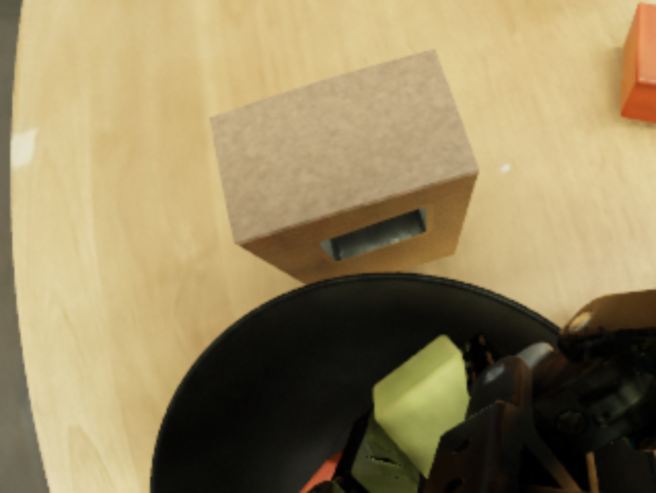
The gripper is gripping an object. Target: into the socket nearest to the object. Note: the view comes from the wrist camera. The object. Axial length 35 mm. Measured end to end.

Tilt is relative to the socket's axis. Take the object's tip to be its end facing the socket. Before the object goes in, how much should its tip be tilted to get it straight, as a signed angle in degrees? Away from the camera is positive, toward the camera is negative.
+14.3°
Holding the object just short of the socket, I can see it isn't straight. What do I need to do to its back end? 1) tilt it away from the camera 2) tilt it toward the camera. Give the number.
2
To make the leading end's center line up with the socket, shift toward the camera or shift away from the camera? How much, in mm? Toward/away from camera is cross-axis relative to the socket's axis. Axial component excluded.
Hard to tell from this view: probably between 7 mm toward and 4 mm away. A closer look or another angle would help.
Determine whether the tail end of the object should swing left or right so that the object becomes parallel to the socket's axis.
left
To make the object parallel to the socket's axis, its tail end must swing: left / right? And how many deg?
left, 23.7 degrees
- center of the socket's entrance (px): x=376, y=237
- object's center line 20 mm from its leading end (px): x=455, y=422
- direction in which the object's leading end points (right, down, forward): [-0.64, -0.77, -0.08]
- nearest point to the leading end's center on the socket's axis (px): x=415, y=370
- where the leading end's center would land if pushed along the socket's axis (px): x=371, y=238
